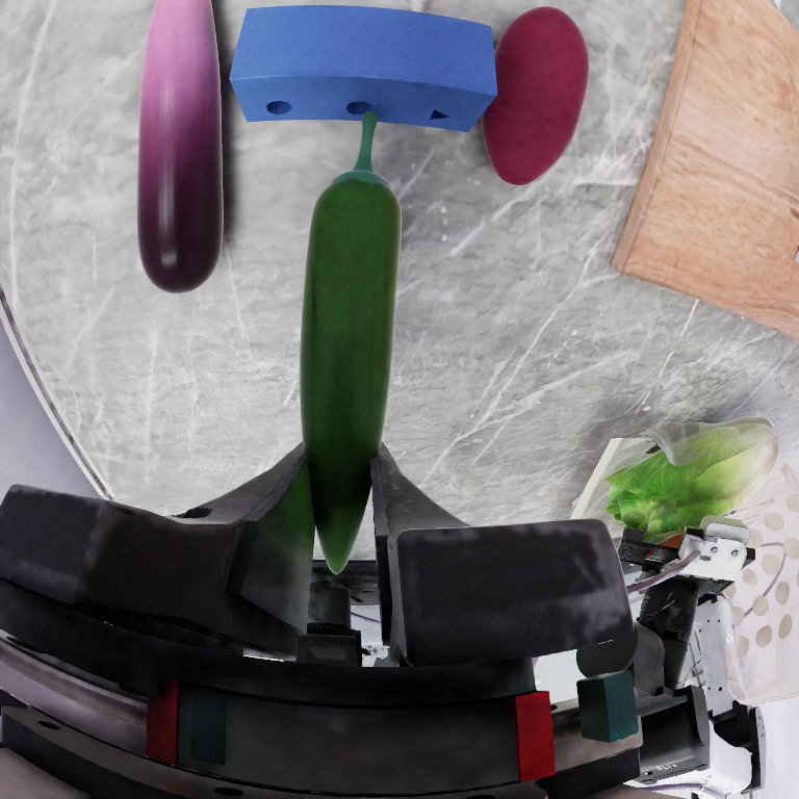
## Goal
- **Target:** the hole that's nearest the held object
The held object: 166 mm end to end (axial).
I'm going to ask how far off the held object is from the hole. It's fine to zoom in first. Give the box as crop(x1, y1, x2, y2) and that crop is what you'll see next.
crop(330, 80, 450, 200)
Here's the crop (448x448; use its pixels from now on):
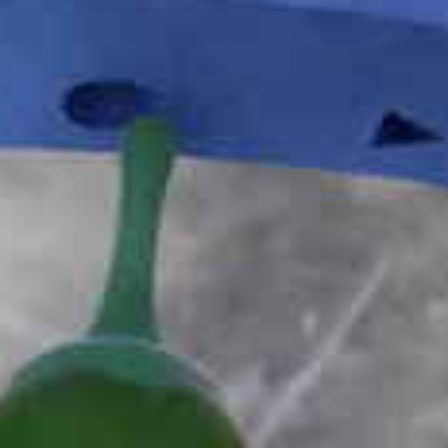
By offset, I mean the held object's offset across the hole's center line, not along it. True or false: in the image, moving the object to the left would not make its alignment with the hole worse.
True
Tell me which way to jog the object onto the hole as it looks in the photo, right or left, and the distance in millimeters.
Left, 3.8 millimeters
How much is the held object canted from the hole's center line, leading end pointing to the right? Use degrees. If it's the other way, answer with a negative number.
+3
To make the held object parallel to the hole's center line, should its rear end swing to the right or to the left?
right
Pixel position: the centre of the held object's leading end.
[151, 127]
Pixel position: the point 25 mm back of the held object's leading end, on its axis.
[123, 374]
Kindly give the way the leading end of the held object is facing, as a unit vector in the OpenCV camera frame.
[0.08, -0.98, -0.18]
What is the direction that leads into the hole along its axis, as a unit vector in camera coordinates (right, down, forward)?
[0.02, -0.98, -0.18]
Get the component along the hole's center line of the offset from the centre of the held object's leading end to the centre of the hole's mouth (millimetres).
2.0 mm
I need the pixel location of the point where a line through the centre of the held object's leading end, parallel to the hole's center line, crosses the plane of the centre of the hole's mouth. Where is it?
[152, 109]
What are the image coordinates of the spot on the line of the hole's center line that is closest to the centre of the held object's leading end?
[108, 123]
